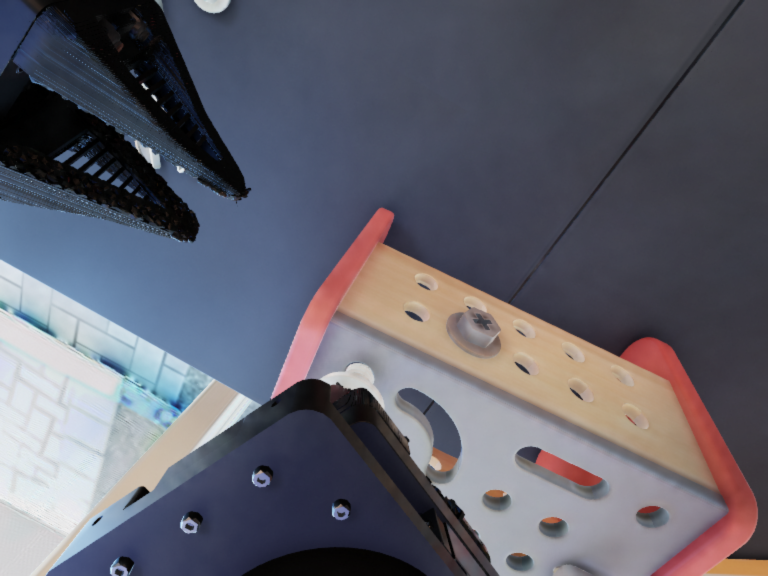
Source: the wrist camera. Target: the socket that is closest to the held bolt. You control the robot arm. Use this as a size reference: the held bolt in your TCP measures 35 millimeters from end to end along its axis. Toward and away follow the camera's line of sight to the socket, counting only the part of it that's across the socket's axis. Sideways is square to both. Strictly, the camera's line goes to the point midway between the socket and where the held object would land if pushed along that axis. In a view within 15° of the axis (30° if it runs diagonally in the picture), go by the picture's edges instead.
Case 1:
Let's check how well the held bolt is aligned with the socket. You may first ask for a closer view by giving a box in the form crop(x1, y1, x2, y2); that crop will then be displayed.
crop(310, 310, 410, 410)
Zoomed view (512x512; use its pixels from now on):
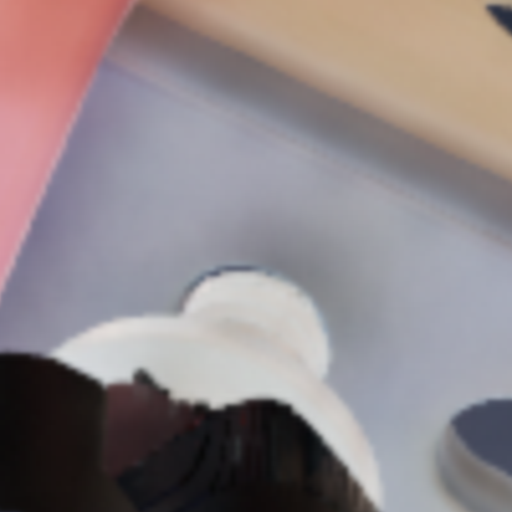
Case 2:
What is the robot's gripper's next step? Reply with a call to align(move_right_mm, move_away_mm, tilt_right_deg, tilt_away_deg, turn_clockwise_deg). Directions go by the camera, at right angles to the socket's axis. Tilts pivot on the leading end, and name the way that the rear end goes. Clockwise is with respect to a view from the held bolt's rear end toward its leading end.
align(-0.4, 4.6, 1, -1, 0)
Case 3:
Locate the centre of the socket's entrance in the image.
[247, 334]
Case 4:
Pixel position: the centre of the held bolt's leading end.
[256, 322]
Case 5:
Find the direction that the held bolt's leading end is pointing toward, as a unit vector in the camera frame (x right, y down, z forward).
[0.20, -0.39, 0.90]
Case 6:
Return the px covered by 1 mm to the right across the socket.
9.9
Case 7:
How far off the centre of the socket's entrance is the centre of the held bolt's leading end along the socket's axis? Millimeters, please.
3.6 mm
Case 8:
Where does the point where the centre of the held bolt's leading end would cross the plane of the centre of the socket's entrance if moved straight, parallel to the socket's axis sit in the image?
[265, 301]
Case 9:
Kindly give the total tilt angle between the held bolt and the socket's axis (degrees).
1
